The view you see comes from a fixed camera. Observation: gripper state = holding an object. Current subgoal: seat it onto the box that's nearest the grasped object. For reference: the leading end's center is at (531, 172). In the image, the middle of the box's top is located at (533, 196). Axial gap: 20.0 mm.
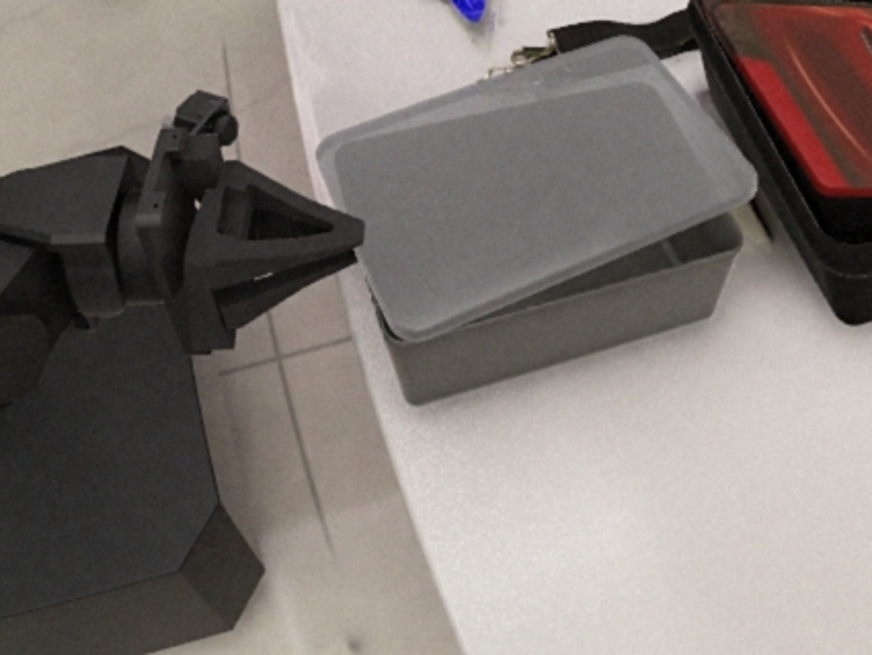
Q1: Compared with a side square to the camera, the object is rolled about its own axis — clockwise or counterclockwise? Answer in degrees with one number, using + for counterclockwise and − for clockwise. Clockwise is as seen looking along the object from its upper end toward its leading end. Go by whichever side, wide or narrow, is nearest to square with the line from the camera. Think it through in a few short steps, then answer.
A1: Across its leading end, its midline runs from (350, 243) to (695, 111)
Square to the camera, that would run from (341, 186) to (721, 159)
So it's rolled about 22° counterclockwise
Answer: 22
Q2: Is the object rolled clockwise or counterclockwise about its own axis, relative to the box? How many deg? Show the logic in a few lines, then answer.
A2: Across its leading end, its midline runs from (350, 243) to (695, 111)
Matched to the box, that would run from (344, 226) to (705, 124)
So it's rolled about 7° counterclockwise
Answer: counterclockwise, 7°
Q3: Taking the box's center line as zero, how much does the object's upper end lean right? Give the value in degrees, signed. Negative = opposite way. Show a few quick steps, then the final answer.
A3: Leading end at (531, 172)
10 mm back along its center line: (530, 159)
If it were straight, that would be at (532, 159)
The difference has a component of 1.6 px left
At about 1.92 px/mm, that's 1.6 / 1.92 = 0.8 mm
Its upper end leans asin(0.8 / 10) = 5° that way, so its leading end points right
Answer: -5
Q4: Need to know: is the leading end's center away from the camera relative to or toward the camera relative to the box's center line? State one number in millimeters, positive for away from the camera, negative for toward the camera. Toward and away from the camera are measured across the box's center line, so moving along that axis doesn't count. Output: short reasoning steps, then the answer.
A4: Leading end at (531, 172), box at (533, 196)
Gap along the axis ≈ 20.0 mm
Pushed straight on, it lands at (530, 197)
Its miss has a component of 2.0 px toward the camera
Scale that way ≈ 1.41 px/mm
Offset = 2.0 / 1.41 = 1.4 mm
Answer: -1.4
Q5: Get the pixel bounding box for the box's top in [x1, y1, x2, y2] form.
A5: [329, 78, 752, 350]
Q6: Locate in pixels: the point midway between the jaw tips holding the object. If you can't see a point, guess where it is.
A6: (365, 239)
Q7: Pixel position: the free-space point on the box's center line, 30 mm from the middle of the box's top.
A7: (535, 157)
